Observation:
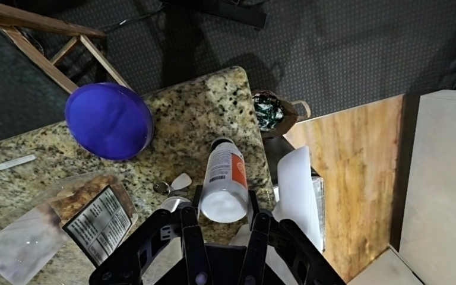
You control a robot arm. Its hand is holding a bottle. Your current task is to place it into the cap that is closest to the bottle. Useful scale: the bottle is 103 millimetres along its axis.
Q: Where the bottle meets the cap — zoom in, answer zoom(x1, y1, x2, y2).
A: zoom(160, 120, 260, 220)
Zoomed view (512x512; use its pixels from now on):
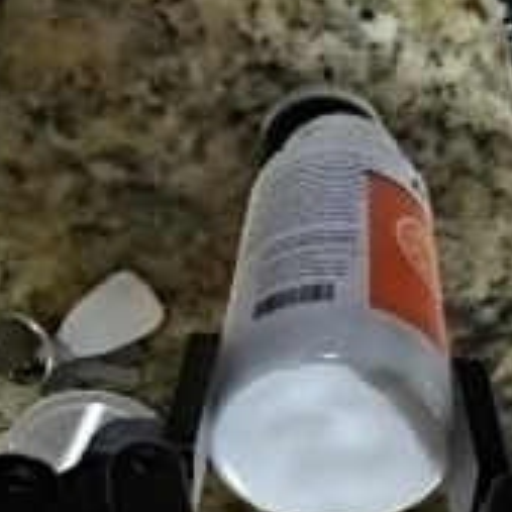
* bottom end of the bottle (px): [341, 166]
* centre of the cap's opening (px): [322, 157]
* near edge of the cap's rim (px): [323, 101]
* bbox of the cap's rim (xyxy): [262, 101, 382, 210]
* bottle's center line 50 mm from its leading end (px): [337, 274]
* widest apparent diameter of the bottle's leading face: 121 px
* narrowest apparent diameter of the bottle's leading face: 102 px
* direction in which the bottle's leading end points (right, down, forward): [0.01, -0.49, 0.87]
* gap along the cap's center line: 5 mm
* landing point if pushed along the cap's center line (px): [341, 159]
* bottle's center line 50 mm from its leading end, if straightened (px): [341, 253]
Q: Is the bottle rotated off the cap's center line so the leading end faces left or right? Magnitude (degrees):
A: right, 1°
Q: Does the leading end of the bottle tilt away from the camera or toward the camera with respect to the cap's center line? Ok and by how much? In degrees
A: toward, 7°
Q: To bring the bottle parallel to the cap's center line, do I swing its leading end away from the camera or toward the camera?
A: away
